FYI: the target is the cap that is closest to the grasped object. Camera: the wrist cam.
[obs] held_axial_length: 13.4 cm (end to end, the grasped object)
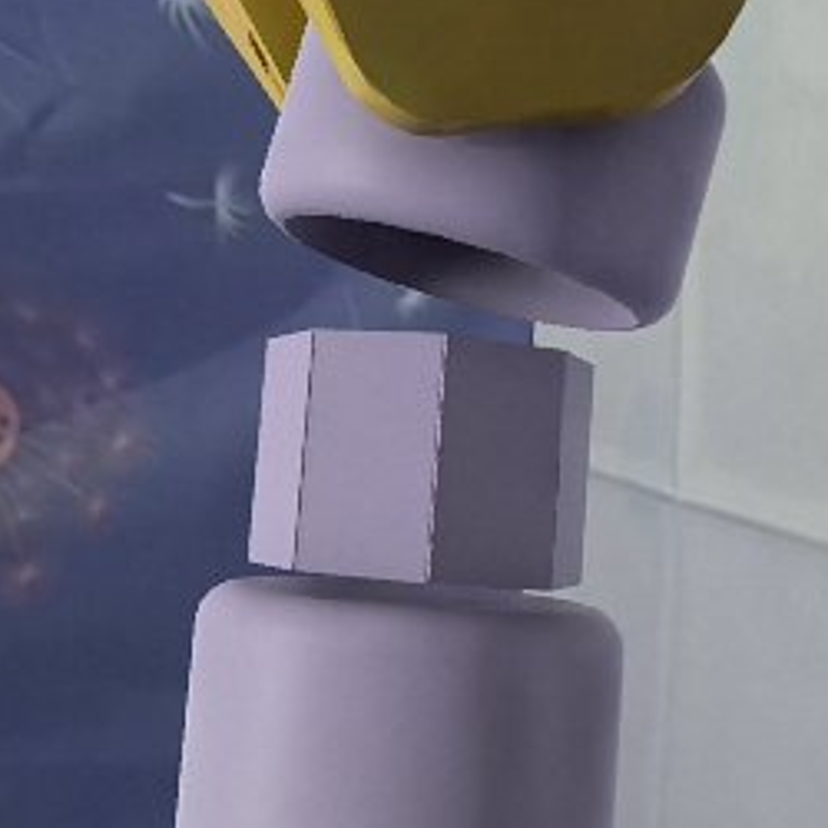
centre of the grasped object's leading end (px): (432, 352)
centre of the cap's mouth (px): (459, 275)
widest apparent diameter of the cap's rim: 369 px
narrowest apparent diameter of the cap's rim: 60 px
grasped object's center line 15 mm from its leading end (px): (409, 647)
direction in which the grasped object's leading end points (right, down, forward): [0.08, -0.99, 0.11]
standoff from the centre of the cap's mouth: 3.9 mm
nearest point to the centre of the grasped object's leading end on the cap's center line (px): (439, 349)
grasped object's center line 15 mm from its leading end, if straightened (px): (352, 637)
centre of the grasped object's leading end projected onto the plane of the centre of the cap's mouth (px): (452, 281)

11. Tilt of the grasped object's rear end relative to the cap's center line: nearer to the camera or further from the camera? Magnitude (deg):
nearer, 1 degree

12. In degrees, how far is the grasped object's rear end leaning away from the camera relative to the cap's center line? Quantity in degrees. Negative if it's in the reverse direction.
-1

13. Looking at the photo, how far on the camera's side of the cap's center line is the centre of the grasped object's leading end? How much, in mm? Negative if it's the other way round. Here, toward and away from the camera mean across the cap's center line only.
-2.6

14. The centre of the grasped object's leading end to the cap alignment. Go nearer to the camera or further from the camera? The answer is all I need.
nearer

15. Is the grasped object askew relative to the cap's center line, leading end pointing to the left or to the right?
left

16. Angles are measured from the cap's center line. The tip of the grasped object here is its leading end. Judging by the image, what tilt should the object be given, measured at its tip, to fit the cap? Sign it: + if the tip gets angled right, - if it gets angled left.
11°

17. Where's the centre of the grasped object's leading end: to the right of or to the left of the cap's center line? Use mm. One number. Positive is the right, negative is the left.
-0.3
